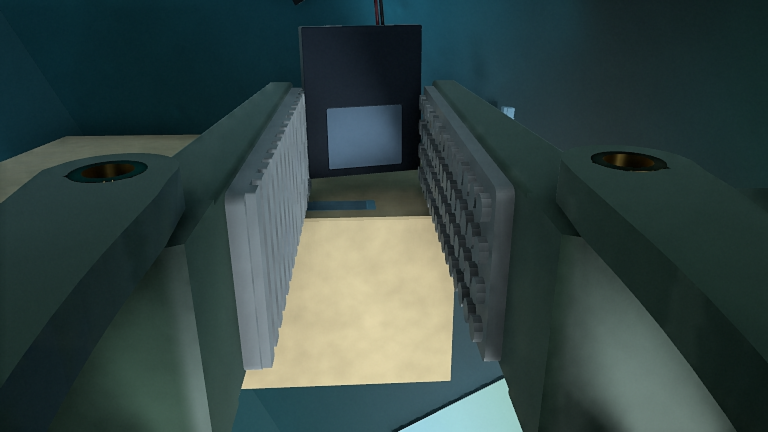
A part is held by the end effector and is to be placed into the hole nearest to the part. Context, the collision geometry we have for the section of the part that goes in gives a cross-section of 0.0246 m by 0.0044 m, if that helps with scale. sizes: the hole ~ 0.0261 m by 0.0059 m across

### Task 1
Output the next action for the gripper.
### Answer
Roll the part 12.0° clockwise, as seen from its tail end. Shift the part 12.7 mm left and 6.7 mm to the near side. Then guide it straight in.

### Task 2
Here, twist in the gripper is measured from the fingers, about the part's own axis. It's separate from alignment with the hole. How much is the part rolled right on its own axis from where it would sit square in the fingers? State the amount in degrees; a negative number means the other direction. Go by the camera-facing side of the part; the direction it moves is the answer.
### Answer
13.1
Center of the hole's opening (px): (305, 206)
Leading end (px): (364, 171)
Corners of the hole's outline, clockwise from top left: (244, 203), (367, 200), (368, 209), (239, 211)
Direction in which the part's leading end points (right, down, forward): [0.01, 0.94, 0.34]
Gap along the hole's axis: 5.5 mm
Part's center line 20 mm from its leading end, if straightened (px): (362, 78)
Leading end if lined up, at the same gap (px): (304, 180)
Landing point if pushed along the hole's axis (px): (364, 195)
